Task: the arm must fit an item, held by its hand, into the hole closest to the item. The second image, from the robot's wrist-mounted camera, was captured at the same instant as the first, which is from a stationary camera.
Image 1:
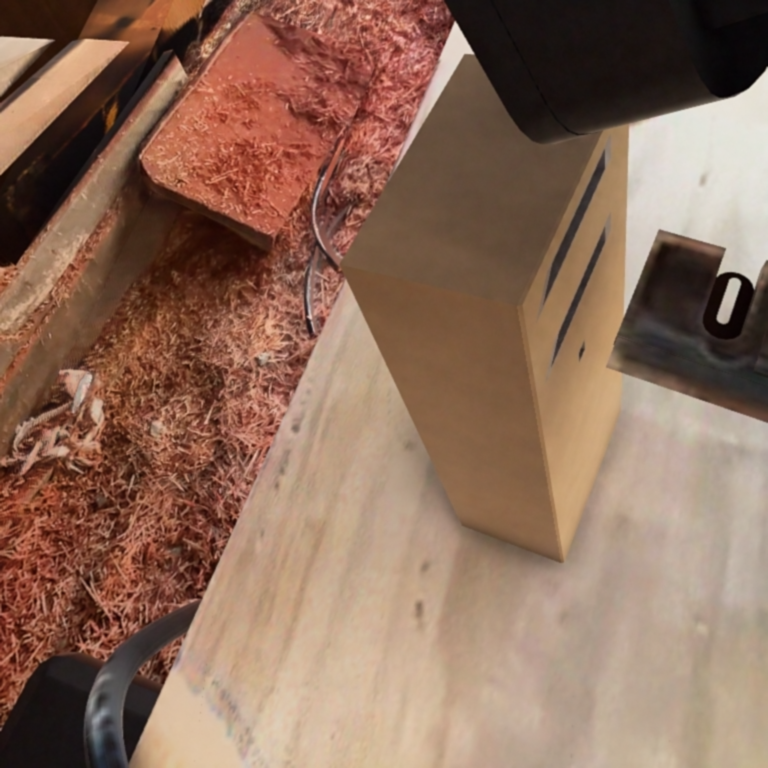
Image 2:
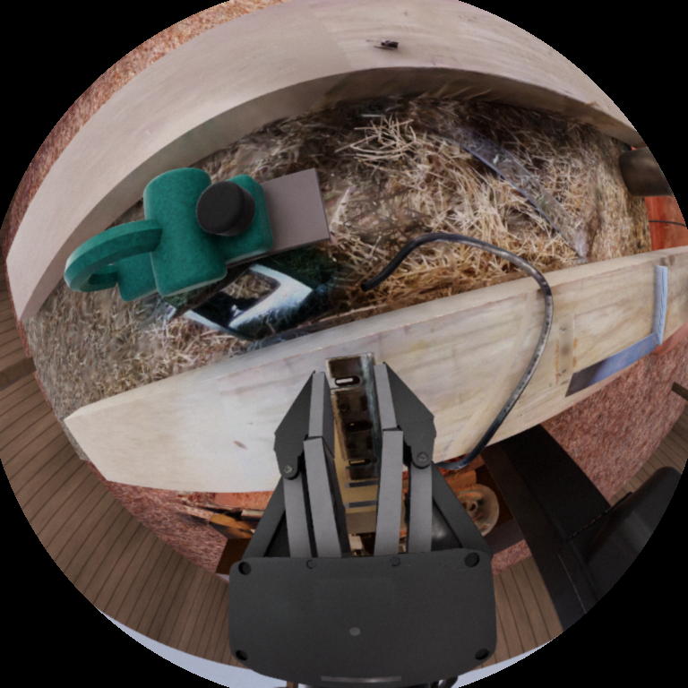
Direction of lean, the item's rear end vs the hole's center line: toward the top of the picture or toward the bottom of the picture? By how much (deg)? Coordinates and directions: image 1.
Down, 6°
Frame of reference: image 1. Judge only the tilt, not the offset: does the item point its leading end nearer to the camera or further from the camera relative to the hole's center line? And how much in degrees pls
Nearer, 8°
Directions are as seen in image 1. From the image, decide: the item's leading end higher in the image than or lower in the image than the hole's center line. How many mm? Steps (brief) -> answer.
Leading end at [632, 295], hole at [578, 295]
Gap along the axis ≈ 8.8 mm
Pushed straight in, it lands at [578, 284]
Its miss has a component of 10.7 px toward the top of the picture
Scale that way ≈ 6.12 px/mm
Offset = 10.7 / 6.12 = 1.7 mm
Answer: Higher, 1.7 mm
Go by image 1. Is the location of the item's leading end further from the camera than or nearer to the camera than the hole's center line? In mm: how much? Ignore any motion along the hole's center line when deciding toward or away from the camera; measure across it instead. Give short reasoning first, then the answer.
Image 1: leading end at [632, 295], hole at [578, 295]
Image 2: leading end at [368, 478], hole at [369, 483]
Let g be the gap along the axis, d the offset away from image 1's camera, and s the offset downward in image 1
s ≈ -1.7 mm
In image 1 it looks 8.1 mm out along the axis: 0.98 g + 0.22 d = 8.1
In image 2 it looks -0.2 mm across the axis (right is positive): -0.54 d + 0.84 s = -0.2
Solving: g = 8.8 mm, d = -2.3 mm
Answer: Nearer, 2.3 mm
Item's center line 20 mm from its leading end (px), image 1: [762, 337]
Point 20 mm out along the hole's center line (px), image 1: [703, 322]
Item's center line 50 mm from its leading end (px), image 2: [358, 409]
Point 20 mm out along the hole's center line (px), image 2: [366, 463]
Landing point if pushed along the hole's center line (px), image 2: [369, 486]
